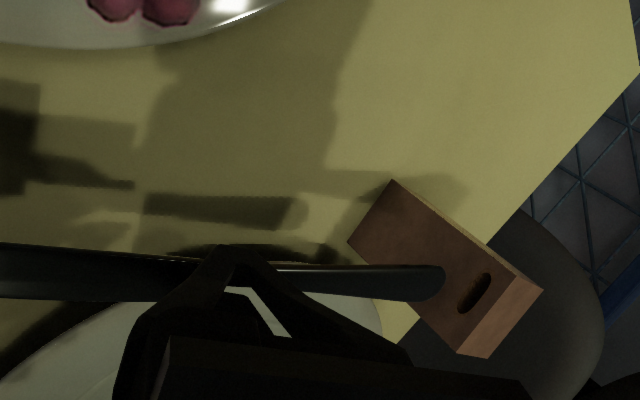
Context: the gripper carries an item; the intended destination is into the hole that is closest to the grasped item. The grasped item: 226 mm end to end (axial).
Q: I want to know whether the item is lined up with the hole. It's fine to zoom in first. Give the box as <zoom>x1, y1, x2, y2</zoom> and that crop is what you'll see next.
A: <zoom>330, 150, 550, 370</zoom>
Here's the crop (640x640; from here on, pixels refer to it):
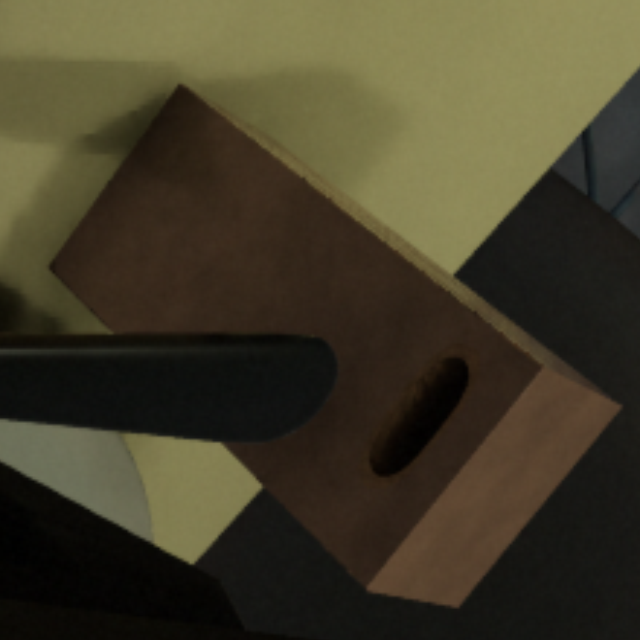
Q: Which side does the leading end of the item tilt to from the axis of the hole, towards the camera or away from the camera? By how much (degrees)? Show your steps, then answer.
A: Leading end at (329, 391)
50 mm back along its center line: (82, 382)
If it were straight, that would be at (155, 327)
The difference has a component of 59.6 px away from the camera
At about 5.86 px/mm, that's 59.6 / 5.86 = 10.2 mm
Its rear end leans asin(10.2 / 50) = 12° that way, so its leading end points towards the camera
=> 12° towards
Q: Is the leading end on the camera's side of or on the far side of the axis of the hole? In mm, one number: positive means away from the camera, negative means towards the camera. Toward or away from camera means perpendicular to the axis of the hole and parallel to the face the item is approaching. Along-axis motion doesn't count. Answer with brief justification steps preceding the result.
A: Leading end at (329, 391), hole at (418, 416)
Gap along the axis ≈ 25.0 mm
Pushed straight in, it lands at (397, 417)
Its miss has a component of 19.2 px away from the camera
Scale that way ≈ 5.56 px/mm
Offset = 19.2 / 5.56 = 3.5 mm
=> +3.5
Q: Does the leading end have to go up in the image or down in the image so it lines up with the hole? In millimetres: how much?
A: 1.3 mm up
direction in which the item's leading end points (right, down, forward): [0.83, 0.12, 0.55]
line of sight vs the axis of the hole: 26°
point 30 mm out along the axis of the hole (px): (335, 385)
